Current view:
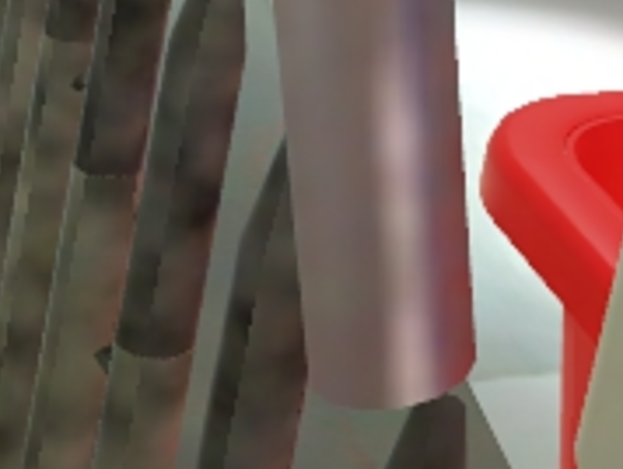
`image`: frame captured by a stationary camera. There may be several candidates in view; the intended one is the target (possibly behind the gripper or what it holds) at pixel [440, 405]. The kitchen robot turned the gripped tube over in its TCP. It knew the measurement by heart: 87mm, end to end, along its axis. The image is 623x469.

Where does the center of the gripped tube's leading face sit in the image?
(392, 365)

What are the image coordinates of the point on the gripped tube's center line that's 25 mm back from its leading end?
(368, 60)

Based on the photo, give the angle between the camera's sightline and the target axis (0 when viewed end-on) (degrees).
60 degrees

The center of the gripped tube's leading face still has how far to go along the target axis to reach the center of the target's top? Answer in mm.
2.8 mm

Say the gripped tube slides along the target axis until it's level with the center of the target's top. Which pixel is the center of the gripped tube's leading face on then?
(386, 397)

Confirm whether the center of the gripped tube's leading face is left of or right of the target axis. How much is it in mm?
left, 4.0 mm

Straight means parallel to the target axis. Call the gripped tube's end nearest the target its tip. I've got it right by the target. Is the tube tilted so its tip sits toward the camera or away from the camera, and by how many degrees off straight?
Tip away from the camera, 3°

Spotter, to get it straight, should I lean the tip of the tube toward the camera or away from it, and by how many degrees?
Toward the camera, 3°

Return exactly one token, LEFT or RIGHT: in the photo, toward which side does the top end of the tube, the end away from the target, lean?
LEFT

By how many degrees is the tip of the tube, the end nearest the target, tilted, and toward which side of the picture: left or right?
14° to the right
